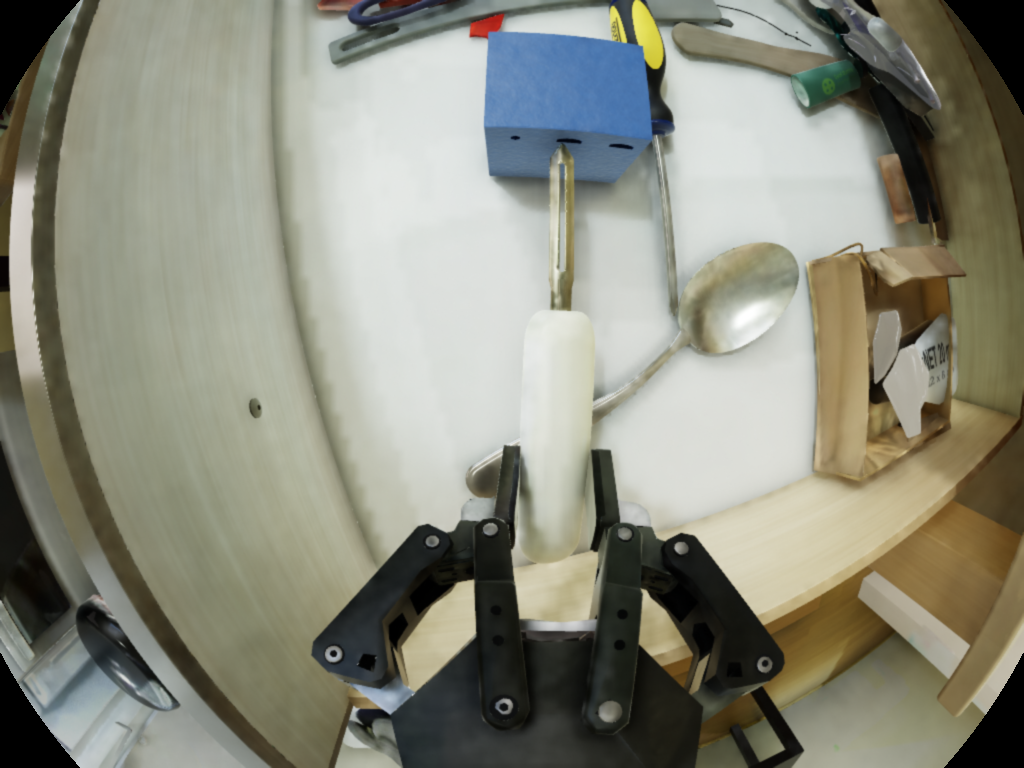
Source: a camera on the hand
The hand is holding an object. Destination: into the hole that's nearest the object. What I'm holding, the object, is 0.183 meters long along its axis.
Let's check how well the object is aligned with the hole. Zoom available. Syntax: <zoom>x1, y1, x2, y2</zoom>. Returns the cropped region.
<zoom>520, 100, 620, 200</zoom>
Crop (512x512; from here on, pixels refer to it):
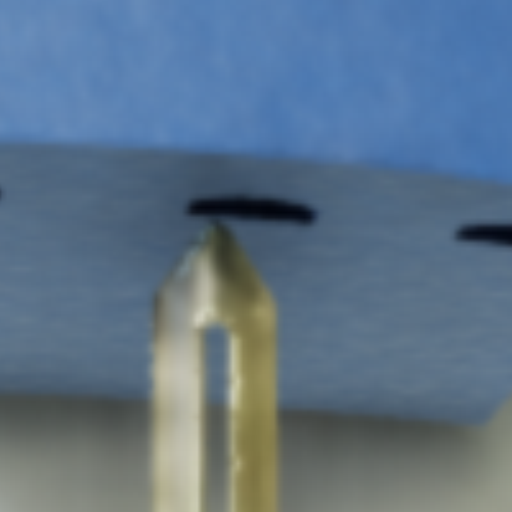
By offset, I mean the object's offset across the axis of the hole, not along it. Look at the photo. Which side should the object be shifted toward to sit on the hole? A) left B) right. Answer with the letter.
B
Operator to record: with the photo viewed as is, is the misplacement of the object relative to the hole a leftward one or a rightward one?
Leftward
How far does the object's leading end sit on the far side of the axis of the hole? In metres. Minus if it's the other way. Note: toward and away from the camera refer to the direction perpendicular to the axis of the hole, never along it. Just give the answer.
-0.001
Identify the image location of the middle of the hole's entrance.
(254, 208)
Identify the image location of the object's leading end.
(216, 222)
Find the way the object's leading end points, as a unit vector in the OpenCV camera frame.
[0.03, -0.98, -0.19]
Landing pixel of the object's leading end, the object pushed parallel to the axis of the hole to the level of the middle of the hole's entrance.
(216, 202)
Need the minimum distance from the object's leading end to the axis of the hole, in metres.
0.003 m
